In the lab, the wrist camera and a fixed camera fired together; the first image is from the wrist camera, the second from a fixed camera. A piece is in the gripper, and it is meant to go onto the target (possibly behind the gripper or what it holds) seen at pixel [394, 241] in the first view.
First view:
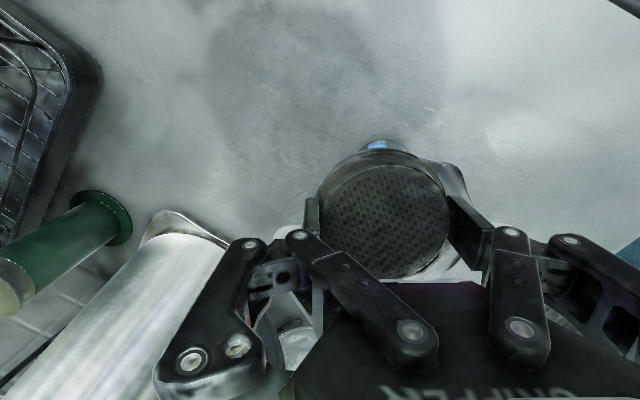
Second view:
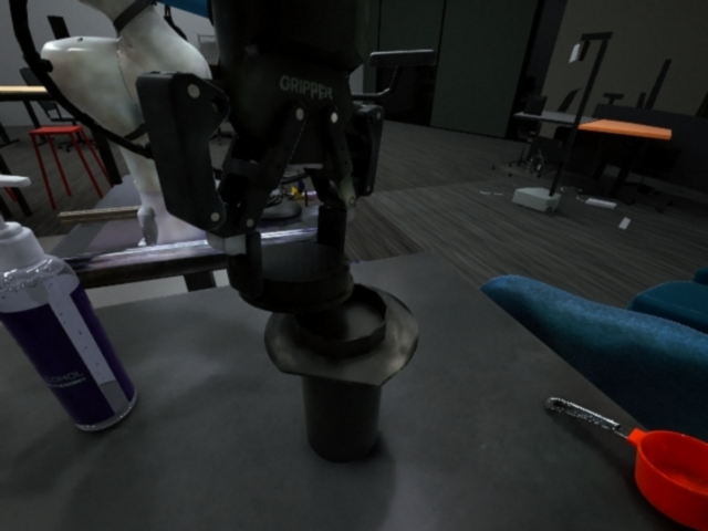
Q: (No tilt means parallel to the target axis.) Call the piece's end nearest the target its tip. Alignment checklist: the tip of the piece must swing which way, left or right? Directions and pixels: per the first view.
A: right
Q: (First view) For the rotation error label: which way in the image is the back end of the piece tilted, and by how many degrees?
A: Right, 8°
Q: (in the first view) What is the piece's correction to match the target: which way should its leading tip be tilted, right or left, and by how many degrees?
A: Right, 8 degrees
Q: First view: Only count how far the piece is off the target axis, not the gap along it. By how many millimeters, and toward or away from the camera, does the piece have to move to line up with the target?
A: 29.4 mm away from the camera.
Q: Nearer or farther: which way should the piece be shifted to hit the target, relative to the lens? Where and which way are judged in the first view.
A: Farther
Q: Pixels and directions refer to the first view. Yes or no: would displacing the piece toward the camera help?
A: No
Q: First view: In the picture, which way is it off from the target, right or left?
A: left
